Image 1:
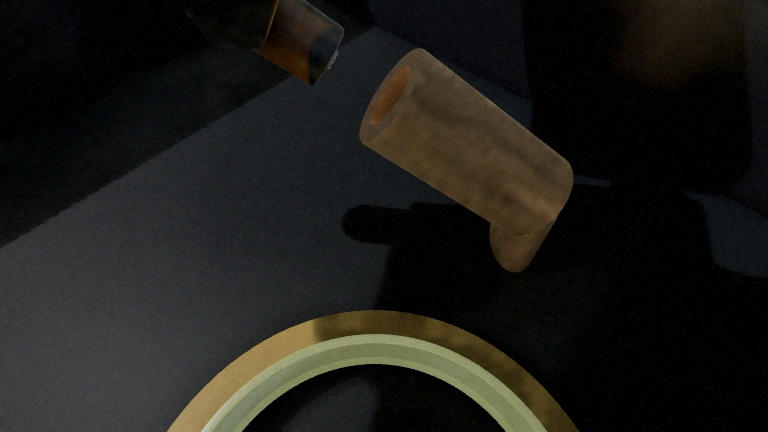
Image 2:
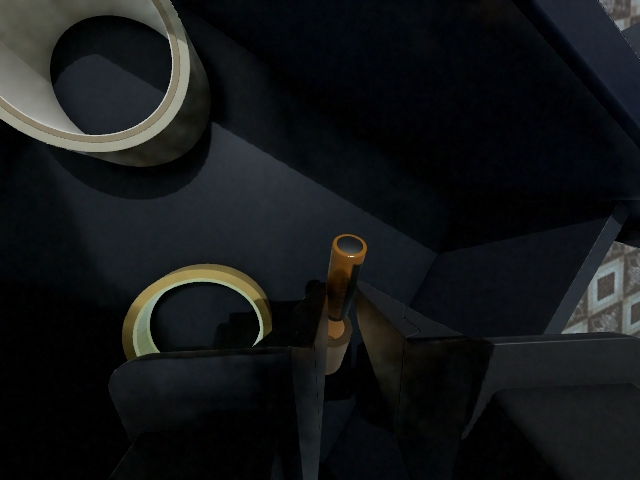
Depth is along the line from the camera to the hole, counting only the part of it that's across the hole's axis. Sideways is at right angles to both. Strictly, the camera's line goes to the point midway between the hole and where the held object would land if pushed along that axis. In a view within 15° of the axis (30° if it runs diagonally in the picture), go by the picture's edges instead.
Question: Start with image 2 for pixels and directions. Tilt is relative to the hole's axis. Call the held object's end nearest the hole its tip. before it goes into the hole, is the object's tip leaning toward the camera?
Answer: yes
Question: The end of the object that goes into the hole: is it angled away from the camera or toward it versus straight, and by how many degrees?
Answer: Toward the camera, 2°
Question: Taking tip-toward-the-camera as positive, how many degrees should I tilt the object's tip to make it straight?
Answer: -2 degrees
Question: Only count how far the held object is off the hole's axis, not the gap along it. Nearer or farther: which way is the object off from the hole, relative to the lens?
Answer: Farther
